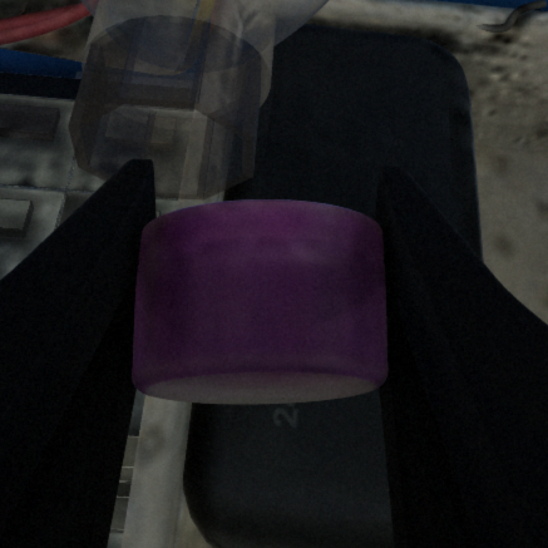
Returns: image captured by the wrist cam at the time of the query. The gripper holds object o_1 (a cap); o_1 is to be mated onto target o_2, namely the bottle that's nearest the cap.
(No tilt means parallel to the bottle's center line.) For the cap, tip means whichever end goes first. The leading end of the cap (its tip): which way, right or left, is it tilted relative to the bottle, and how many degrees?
Left, 5°
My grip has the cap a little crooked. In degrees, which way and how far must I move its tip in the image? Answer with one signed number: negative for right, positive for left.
-5°
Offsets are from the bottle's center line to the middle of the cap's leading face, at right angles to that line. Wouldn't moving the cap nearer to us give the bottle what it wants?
Yes
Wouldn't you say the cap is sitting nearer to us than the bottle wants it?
No
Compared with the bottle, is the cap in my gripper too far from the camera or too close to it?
It's too far from the camera.
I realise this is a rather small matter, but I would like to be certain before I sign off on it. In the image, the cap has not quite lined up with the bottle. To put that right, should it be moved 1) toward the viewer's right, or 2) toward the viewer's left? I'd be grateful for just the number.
2
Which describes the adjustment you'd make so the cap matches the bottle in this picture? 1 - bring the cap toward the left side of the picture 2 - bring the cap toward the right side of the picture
1
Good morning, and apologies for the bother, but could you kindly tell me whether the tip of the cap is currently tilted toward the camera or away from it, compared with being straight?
Toward
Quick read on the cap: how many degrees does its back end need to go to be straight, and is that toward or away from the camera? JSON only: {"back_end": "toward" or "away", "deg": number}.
{"back_end": "toward", "deg": 11}
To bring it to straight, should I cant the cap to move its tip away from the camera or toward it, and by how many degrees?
Tip away from the camera, 11°
